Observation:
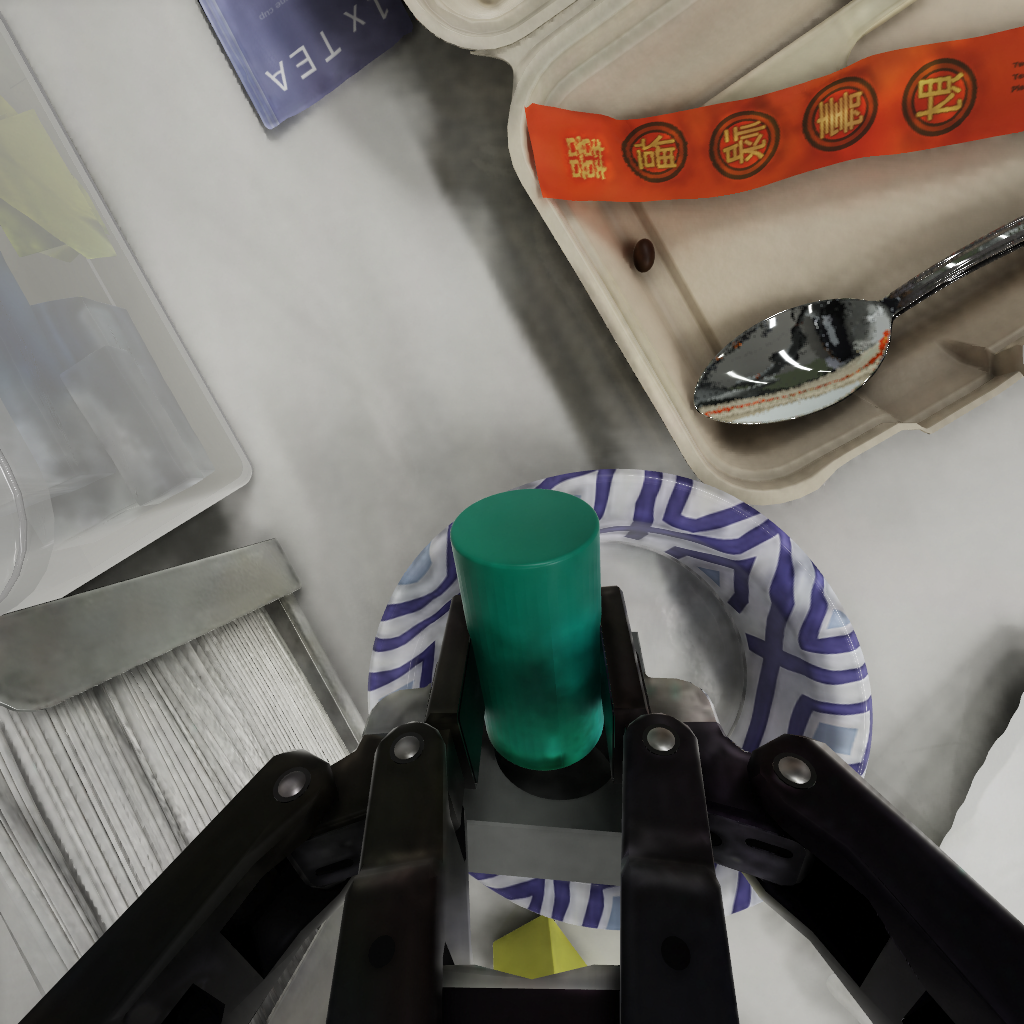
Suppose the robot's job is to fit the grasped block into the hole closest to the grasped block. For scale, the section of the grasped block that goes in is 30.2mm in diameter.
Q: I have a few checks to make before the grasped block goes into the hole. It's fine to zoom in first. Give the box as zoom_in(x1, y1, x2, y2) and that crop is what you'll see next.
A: zoom_in(370, 380, 820, 830)
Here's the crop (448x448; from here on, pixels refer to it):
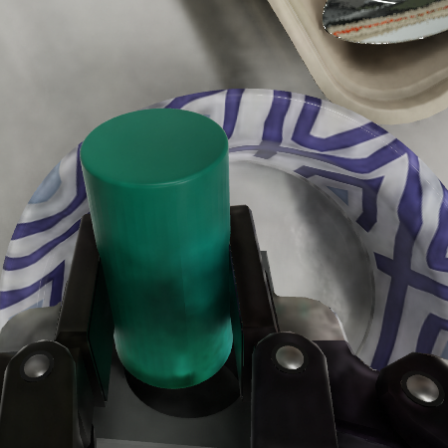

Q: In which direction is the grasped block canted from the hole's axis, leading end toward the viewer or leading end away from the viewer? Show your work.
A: Leading end at x=173, y=336
50 mm back along its center line: x=159, y=178
If it were straight, that would be at x=175, y=164
The difference has a component of 12.1 px toward the viewer
At about 2.23 px/mm, that's 12.1 / 2.23 = 5.4 mm
Its rear end leans asin(5.4 / 50) = 6° that way, so its leading end points away from the viewer
=> away

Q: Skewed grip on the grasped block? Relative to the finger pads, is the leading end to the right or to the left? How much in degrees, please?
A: 1 degree left

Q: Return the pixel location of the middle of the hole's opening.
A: x=185, y=362

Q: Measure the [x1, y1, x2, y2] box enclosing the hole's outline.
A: [123, 317, 248, 418]

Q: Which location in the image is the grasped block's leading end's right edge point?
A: x=232, y=336

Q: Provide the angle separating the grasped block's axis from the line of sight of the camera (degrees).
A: 39

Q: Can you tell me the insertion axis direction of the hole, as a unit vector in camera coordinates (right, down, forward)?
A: [0.02, 0.91, 0.41]

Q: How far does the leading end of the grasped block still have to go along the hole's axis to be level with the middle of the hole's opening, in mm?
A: 9.6 mm

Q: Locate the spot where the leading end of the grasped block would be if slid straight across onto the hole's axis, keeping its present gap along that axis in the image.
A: x=186, y=335

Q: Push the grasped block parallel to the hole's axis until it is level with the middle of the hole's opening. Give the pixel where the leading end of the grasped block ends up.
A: x=173, y=363

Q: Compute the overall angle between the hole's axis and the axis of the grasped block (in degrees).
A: 7
